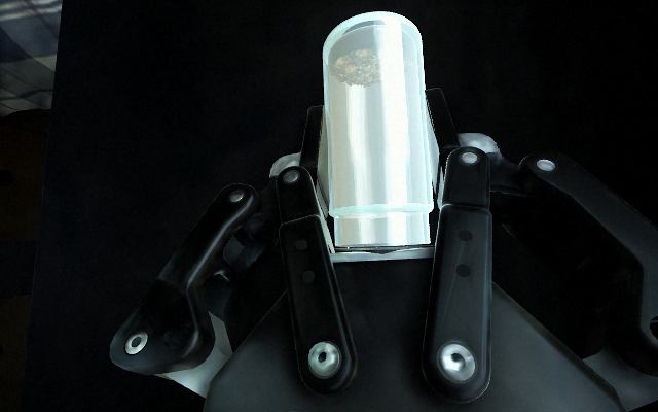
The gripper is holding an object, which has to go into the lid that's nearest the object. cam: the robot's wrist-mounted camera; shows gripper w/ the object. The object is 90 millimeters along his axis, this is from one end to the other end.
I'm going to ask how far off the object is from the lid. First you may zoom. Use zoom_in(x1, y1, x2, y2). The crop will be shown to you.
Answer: zoom_in(190, 0, 550, 360)
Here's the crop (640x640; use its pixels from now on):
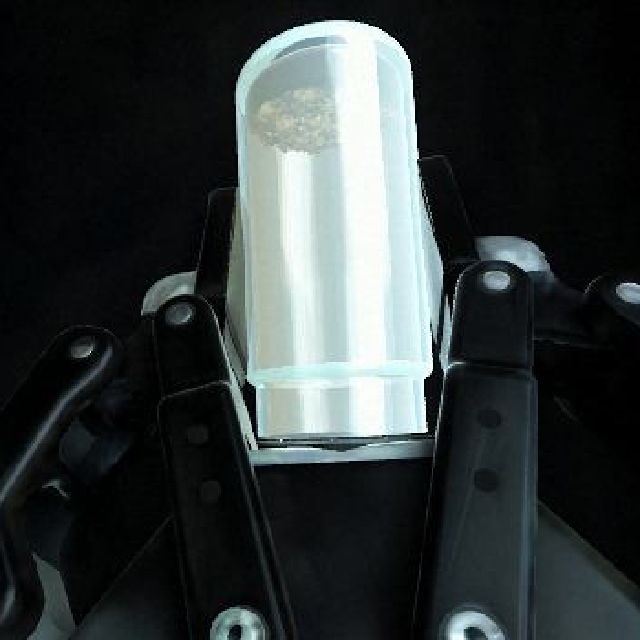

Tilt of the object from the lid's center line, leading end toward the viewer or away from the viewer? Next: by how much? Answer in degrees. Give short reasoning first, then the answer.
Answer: Leading end at (340,434)
50 mm back along its center line: (328,225)
If it were straight, that would be at (327,227)
The difference has a component of 2.3 px toward the viewer
At about 1.5 px/mm, that's 2.3 / 1.5 = 1.5 mm
Its rear end leans asin(1.5 / 50) = 2° that way, so its leading end points away from the viewer
Final answer: Away, 2 degrees

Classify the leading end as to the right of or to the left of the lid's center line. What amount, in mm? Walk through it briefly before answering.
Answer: Leading end at (340,434), lid at (348,438)
Gap along the axis ≈ 1.1 mm
Pushed straight in, it lands at (340,439)
Its miss has a component of 8.2 px to the left
Scale that way ≈ 4.34 px/mm
Offset = 8.2 / 4.34 = 1.9 mm
Final answer: Left, 1.9 mm
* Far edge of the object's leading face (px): (340,431)
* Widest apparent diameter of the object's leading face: 168 px
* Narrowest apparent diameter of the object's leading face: 7 px
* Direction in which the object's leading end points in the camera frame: [0.04, 0.99, -0.09]
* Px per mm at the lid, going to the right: 4.3
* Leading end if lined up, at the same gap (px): (348,434)
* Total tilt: 2 degrees
